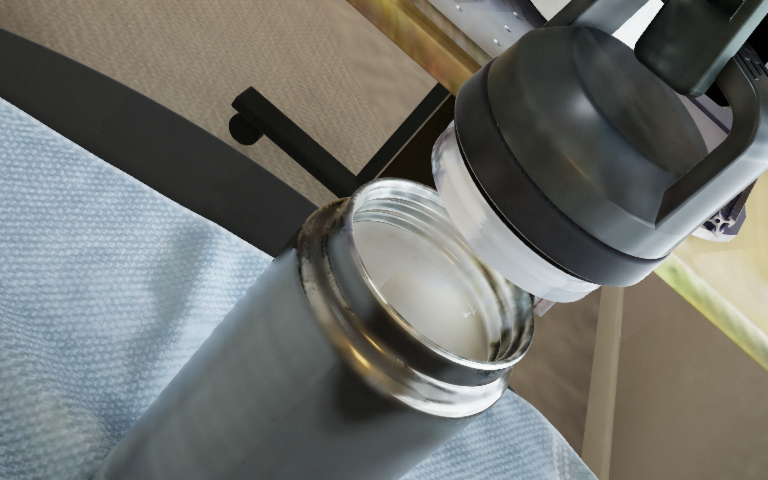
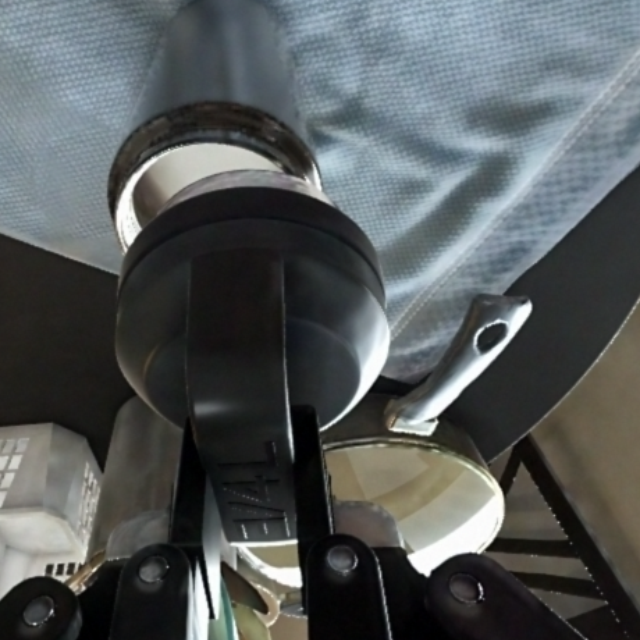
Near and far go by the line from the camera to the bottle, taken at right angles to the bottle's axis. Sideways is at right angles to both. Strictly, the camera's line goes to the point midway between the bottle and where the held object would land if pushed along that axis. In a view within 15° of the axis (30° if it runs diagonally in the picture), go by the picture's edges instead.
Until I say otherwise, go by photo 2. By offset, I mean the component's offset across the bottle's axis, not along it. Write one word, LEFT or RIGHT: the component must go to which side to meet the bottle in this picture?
LEFT
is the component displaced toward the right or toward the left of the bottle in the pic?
toward the right
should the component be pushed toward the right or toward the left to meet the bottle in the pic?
toward the left
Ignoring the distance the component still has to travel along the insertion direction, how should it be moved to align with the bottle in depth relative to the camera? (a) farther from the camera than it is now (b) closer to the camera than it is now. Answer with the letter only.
a
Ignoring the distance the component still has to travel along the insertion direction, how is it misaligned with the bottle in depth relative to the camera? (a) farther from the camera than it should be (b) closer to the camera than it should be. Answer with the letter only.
b
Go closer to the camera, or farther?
Farther.
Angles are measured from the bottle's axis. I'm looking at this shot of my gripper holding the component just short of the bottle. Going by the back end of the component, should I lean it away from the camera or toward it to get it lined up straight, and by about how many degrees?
Toward the camera, 3.2°
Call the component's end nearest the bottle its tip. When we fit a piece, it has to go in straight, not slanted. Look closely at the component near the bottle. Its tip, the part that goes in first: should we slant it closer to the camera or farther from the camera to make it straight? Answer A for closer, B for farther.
B
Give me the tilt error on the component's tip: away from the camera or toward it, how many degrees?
Toward the camera, 3.2°
